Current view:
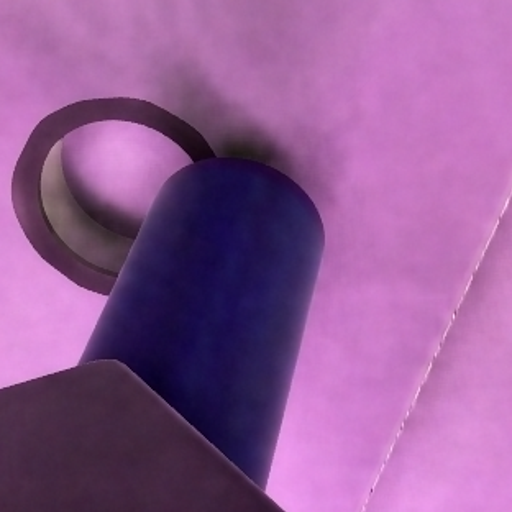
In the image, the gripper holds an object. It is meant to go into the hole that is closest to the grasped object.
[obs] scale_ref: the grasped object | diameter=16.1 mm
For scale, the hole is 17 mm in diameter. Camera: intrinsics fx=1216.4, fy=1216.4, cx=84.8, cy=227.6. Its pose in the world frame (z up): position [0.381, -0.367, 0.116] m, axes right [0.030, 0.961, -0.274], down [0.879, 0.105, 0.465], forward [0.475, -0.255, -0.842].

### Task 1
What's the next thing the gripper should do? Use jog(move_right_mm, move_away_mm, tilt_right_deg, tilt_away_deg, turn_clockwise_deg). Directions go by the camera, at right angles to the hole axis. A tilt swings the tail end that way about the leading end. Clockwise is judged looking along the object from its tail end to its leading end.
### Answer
jog(-10.8, 4.8, -1, -6, 0)

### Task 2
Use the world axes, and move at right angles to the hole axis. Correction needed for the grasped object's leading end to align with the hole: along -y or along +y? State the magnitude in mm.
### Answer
-y, 11.8 mm

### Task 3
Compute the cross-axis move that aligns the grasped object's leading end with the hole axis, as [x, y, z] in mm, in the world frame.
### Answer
[0.6, -11.8, 0.0]

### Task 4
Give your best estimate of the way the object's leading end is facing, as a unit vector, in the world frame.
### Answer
[-0.10, 0.02, -0.99]

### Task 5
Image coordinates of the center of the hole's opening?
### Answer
(122, 202)

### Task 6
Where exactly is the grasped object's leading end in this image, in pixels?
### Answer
(236, 230)

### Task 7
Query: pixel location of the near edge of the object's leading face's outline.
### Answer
(270, 163)

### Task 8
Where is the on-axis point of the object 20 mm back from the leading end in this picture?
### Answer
(186, 371)

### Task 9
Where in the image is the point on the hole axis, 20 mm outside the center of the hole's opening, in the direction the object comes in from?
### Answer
(62, 310)

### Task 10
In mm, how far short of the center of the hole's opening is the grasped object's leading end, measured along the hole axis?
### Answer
4.2 mm

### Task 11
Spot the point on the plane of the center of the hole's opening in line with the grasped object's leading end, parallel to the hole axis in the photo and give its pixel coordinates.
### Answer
(244, 209)

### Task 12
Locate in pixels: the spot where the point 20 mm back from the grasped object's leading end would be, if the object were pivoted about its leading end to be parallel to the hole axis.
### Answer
(192, 351)

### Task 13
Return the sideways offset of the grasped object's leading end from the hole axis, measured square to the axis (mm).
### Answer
11.9 mm
